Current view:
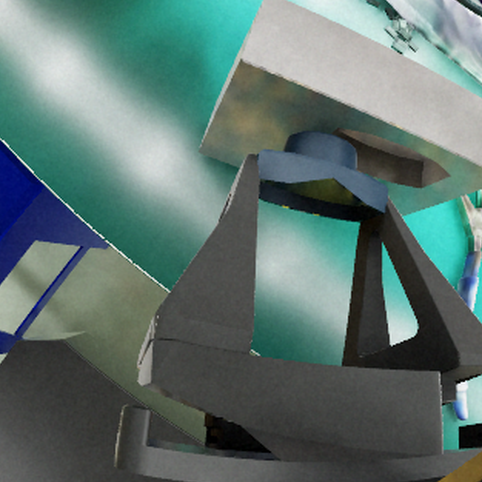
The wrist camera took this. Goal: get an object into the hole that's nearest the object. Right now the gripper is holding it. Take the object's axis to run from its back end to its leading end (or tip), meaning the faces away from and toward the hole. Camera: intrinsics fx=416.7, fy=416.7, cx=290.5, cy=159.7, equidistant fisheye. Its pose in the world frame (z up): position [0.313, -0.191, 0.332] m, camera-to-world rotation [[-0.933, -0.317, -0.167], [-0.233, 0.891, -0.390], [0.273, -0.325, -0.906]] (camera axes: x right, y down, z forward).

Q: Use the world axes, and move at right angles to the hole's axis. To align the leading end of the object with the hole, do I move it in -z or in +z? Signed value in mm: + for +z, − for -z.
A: -4.2
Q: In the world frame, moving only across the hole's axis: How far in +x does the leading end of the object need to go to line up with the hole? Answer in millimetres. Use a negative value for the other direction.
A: -28.9
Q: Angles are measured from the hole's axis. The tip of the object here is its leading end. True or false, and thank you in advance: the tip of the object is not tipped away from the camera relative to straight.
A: True
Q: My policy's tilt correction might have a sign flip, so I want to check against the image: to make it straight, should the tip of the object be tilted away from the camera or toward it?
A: The tip should be tilted away from the camera.
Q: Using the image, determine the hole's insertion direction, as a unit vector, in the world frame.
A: [0.00, -1.00, 0.00]
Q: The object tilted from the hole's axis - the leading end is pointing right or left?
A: left
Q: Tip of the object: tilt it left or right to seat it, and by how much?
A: Right by 4°
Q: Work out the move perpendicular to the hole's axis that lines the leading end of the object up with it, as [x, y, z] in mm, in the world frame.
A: [-28.9, 0.0, -4.2]
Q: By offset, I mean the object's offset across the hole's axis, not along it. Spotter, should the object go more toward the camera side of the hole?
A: No
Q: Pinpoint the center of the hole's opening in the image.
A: [384, 161]
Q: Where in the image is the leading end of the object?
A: [322, 144]
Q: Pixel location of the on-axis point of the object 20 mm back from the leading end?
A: [314, 194]
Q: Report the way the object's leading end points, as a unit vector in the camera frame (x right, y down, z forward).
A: [0.16, -0.91, 0.37]
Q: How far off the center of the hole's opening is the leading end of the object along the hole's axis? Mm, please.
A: 4.6 mm
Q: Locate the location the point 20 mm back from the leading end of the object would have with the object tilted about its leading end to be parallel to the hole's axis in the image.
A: [310, 192]
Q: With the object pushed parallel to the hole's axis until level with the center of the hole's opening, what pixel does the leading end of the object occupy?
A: [324, 134]
